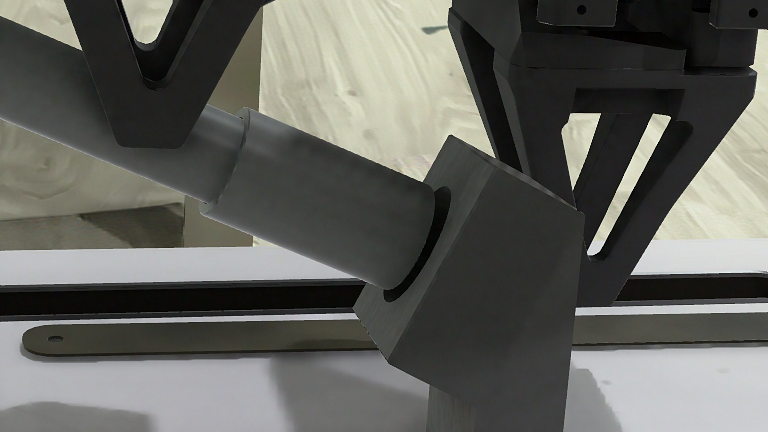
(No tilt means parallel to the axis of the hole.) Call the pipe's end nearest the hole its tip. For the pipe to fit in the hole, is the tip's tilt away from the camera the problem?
Yes
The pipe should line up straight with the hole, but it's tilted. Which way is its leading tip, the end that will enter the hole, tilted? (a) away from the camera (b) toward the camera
a
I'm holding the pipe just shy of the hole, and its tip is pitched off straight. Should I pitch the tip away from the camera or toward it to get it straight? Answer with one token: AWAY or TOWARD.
TOWARD
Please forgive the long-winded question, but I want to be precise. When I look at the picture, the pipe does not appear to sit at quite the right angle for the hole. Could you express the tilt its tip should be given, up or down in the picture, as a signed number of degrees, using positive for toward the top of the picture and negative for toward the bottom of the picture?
-5°
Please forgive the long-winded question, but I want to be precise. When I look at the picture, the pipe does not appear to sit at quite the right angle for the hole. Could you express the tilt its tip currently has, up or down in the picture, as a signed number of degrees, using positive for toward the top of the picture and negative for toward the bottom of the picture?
+5°
